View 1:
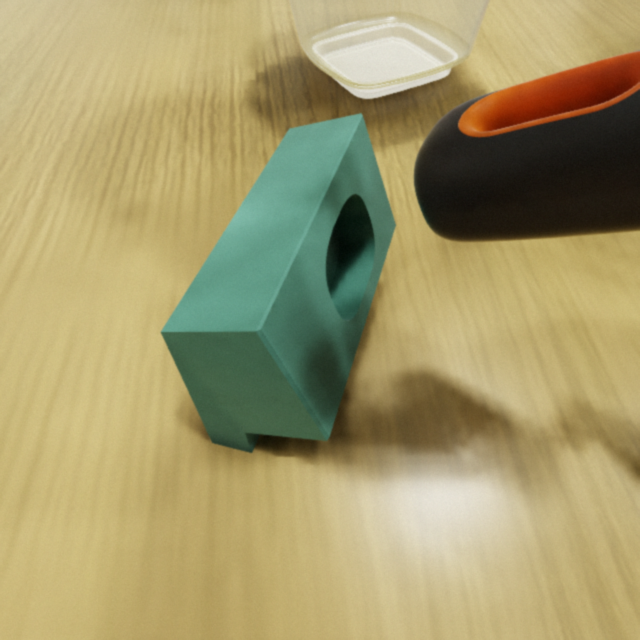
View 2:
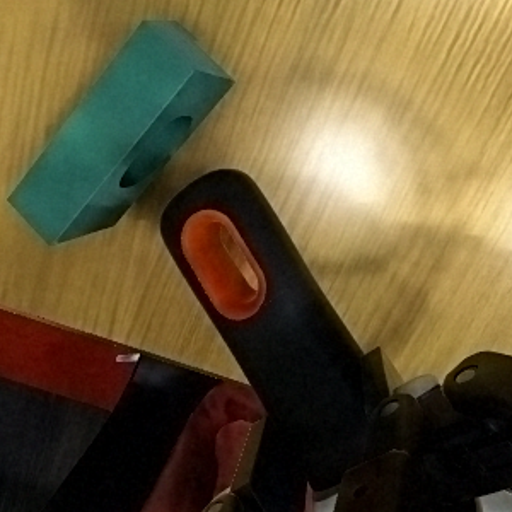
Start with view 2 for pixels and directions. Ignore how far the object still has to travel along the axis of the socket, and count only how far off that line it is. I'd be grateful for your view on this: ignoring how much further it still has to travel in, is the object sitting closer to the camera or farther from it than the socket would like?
closer

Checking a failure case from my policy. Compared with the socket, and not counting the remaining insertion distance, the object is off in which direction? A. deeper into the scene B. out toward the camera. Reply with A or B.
B

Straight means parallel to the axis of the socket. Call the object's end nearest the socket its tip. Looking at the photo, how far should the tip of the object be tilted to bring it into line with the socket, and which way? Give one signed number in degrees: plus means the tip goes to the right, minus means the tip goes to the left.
-11°

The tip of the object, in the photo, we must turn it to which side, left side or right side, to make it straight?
left

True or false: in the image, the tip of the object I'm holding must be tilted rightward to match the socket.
False
